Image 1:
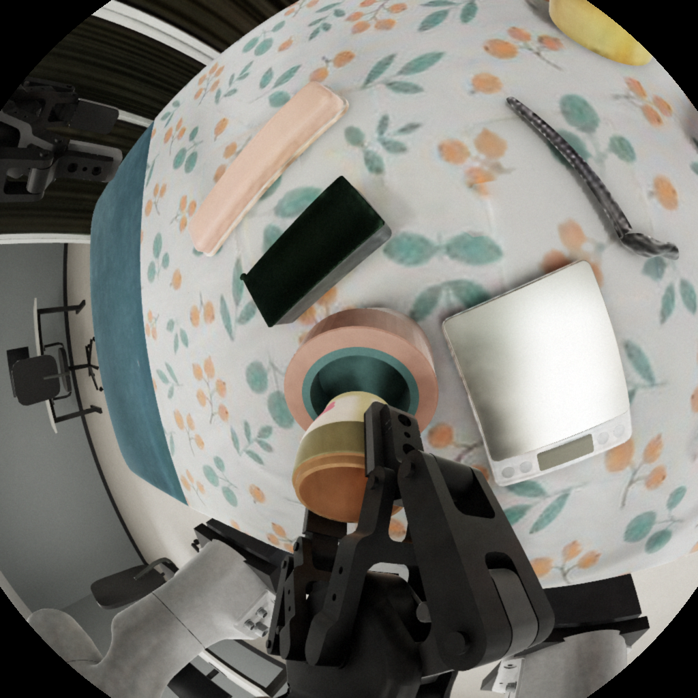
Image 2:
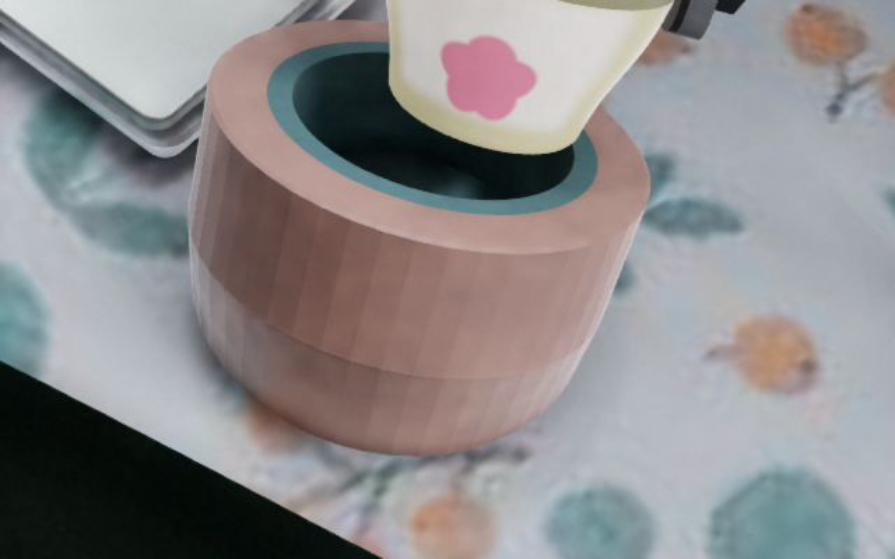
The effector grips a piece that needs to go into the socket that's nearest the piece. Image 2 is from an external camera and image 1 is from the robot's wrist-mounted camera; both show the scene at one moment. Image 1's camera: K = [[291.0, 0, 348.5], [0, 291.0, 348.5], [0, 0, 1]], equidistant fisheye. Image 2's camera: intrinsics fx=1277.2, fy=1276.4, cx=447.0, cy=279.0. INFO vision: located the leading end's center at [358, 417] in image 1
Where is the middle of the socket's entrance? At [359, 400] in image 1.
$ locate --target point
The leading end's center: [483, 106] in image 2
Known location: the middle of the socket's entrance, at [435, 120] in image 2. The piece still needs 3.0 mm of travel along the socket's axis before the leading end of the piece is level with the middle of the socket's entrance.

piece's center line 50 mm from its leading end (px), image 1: [351, 488]
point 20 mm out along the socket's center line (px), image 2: [459, 30]
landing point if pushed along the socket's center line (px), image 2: [479, 119]
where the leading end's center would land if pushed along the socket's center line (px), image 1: [359, 414]
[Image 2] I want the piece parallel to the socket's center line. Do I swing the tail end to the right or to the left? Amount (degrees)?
left, 1°
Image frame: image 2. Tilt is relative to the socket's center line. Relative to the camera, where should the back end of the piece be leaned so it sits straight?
Toward the camera
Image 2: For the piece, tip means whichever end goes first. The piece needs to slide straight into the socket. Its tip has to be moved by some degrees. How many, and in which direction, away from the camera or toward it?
3 degrees, away from the camera.
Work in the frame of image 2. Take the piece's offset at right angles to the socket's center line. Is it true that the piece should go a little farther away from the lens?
No
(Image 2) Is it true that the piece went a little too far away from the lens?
Yes
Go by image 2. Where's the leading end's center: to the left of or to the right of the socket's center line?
right
